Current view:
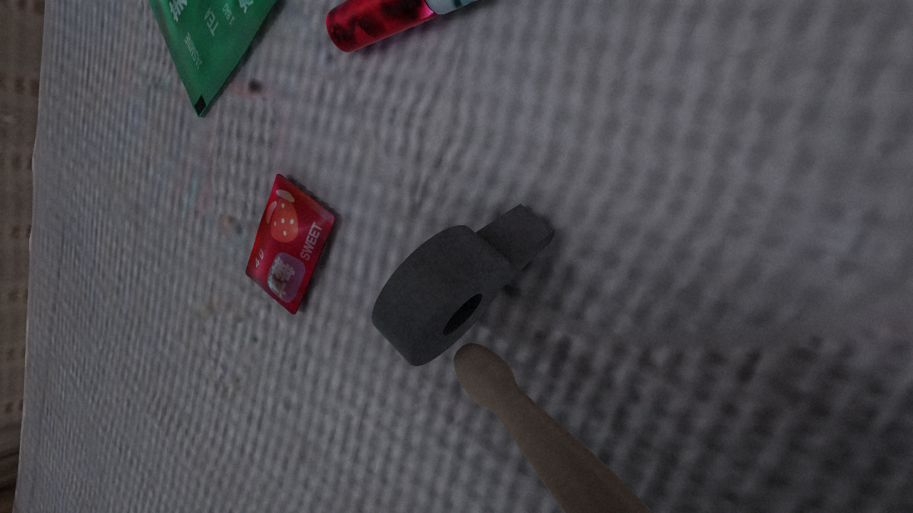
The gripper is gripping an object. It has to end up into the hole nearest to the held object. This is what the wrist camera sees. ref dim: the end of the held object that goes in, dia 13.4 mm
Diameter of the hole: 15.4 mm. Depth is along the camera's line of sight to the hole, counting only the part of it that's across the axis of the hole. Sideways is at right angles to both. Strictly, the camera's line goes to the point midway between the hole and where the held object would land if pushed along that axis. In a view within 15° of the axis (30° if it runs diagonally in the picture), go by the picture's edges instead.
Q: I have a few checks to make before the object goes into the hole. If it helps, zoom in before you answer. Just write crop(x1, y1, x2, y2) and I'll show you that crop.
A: crop(380, 233, 660, 513)
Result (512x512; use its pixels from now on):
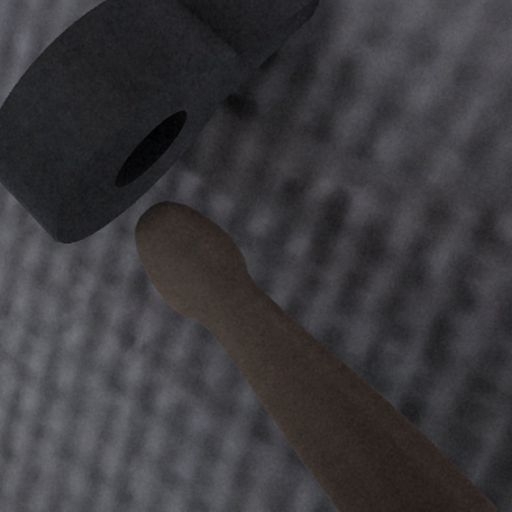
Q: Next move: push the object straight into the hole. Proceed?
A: No. Tilt the object's tail end 3° toward the top of the picture and 3° further from the camera, pivoting on its leading end. Shift the object 7.3 mm toward the top of the picture and 5.5 mm nearer to the camera. Then slide it straight in.
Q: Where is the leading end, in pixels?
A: (147, 211)
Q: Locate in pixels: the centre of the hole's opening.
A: (151, 149)
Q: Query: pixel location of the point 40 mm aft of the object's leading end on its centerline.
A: (344, 431)
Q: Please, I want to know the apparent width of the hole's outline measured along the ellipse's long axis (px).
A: 102 px
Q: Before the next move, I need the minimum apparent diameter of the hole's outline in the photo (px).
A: 24 px
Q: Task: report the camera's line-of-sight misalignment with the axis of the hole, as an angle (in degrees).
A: 76°
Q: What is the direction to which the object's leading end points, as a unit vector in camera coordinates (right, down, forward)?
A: [-0.65, -0.64, 0.40]
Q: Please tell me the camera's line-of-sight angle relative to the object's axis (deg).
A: 76°
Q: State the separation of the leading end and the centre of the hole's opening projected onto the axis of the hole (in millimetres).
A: 4.9 mm
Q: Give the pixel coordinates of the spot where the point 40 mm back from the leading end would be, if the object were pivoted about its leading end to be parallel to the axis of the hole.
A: (354, 417)
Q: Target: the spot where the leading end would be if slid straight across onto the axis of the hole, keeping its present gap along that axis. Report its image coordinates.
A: (175, 171)
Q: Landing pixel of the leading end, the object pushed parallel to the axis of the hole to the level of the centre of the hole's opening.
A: (125, 189)
